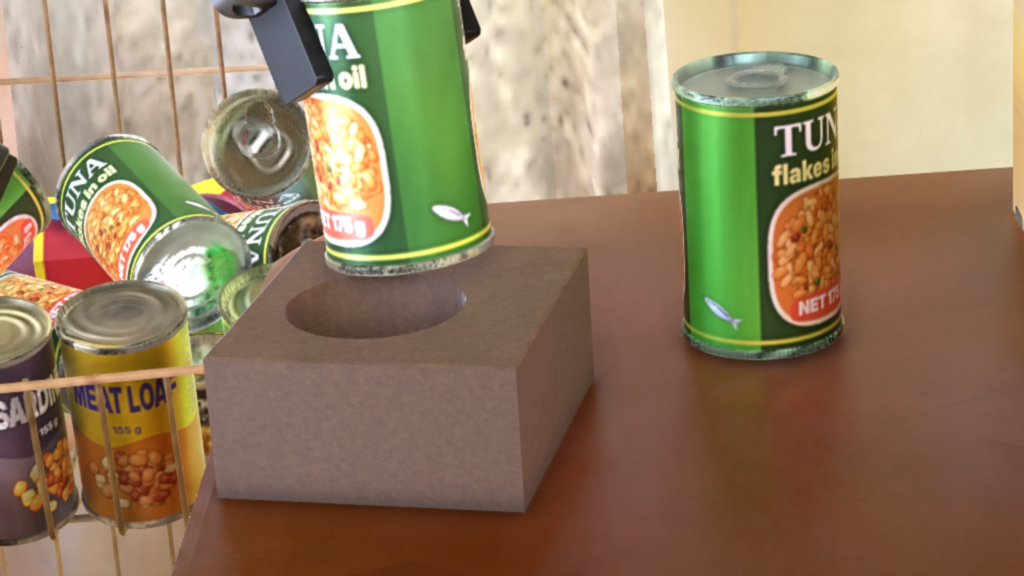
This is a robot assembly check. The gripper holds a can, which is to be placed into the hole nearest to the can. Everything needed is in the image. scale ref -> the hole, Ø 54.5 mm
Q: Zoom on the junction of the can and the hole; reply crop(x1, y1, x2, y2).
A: crop(210, 0, 660, 450)
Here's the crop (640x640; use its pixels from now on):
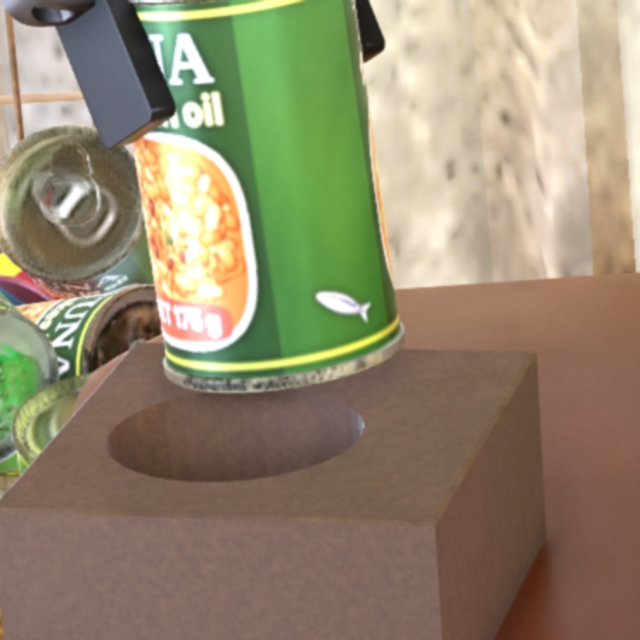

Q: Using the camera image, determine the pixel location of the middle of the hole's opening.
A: (234, 433)

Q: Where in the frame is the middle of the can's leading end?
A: (285, 356)

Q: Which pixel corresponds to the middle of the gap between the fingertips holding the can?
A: (251, 111)

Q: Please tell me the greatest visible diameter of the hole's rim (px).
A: 258 px

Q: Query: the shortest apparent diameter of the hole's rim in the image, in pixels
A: 91 px

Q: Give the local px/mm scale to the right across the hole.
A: 4.7

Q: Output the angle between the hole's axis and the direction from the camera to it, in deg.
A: 69°

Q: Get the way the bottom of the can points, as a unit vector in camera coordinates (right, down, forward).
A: [0.13, 0.95, 0.28]

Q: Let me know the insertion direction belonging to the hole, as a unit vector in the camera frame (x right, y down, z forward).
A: [0.06, 0.93, 0.35]

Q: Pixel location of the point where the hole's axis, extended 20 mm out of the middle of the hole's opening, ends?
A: (227, 344)

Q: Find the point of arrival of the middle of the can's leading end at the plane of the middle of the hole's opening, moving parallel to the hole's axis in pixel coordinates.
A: (286, 373)

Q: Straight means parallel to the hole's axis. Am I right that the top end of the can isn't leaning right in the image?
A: Yes

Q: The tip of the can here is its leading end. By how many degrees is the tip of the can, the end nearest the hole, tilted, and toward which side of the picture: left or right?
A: 4° to the right

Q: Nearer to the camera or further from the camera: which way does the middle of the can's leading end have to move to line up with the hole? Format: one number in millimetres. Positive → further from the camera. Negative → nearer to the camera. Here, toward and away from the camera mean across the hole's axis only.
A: -34.8

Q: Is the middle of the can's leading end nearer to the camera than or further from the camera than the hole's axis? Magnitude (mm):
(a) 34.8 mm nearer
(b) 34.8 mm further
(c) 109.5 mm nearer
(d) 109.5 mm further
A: b

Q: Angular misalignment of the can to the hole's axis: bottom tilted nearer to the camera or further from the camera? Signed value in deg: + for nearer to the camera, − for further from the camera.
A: 4

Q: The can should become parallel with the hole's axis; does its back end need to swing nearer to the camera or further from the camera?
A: nearer
